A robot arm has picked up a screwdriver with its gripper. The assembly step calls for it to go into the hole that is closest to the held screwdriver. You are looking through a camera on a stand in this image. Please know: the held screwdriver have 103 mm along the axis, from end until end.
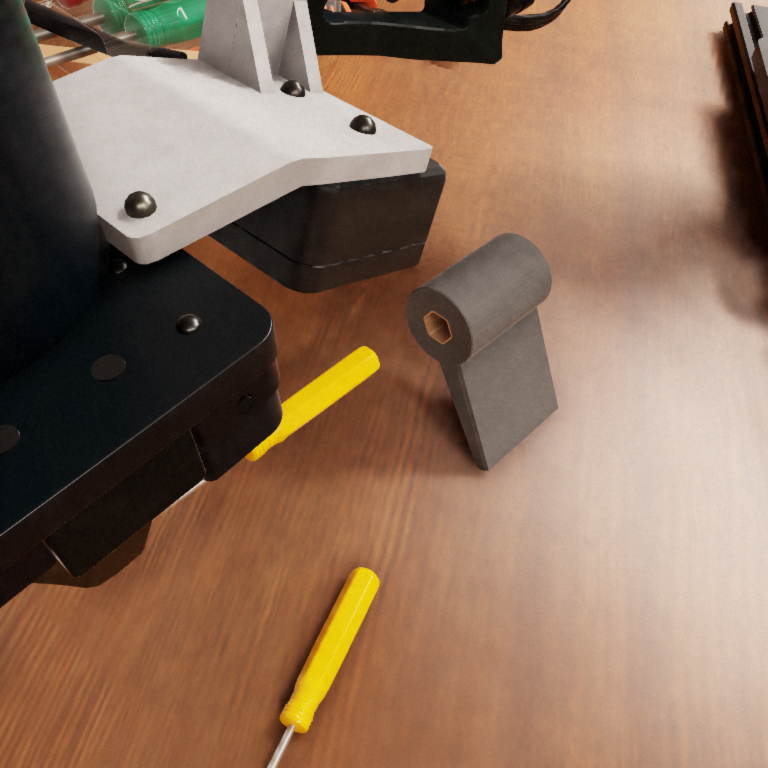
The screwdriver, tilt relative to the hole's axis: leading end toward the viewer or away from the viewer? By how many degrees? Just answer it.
Toward, 1°
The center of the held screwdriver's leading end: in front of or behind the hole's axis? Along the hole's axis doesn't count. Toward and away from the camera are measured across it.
Behind
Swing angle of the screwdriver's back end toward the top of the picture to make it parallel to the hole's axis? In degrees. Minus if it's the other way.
+1
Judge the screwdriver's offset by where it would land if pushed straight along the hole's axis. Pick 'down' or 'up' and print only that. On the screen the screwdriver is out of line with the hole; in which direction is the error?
up
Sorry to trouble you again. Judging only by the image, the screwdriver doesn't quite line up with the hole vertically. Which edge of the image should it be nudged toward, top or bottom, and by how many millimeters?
Bottom, 4.6 mm
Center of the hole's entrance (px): (437, 327)
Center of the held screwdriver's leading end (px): (372, 356)
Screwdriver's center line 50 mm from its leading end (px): (250, 444)
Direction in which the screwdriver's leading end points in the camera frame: [0.68, -0.52, 0.52]
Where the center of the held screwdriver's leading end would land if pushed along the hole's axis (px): (427, 317)
